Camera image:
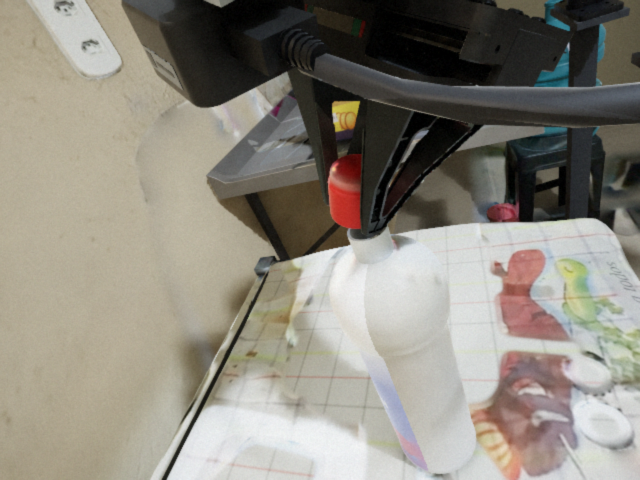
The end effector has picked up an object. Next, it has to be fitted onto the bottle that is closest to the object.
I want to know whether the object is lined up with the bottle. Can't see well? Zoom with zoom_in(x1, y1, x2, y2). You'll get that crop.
zoom_in(300, 140, 430, 270)
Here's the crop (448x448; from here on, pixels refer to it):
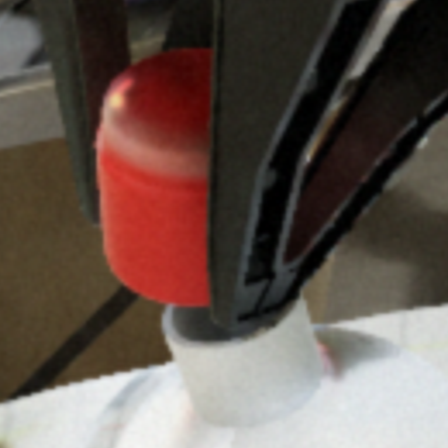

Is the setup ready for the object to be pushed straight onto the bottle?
Not yet. Swing the object's back end 13° left and 15° farther from the camera, pivoting on its lower end. Move the object 2 mm right and 5 mm closer to the camera. Then guide it straight on.

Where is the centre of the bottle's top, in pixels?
x=229, y=304

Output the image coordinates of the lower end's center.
x=194, y=247

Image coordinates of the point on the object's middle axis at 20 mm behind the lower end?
x=192, y=148

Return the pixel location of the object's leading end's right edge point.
x=280, y=232

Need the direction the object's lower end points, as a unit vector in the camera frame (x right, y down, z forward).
[0.08, 0.67, 0.74]

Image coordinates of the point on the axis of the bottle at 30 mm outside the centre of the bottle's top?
x=173, y=139

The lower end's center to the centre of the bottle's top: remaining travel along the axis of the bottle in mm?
9 mm

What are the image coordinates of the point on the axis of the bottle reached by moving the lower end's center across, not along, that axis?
x=213, y=259

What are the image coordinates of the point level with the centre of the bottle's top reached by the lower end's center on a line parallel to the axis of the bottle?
x=209, y=292
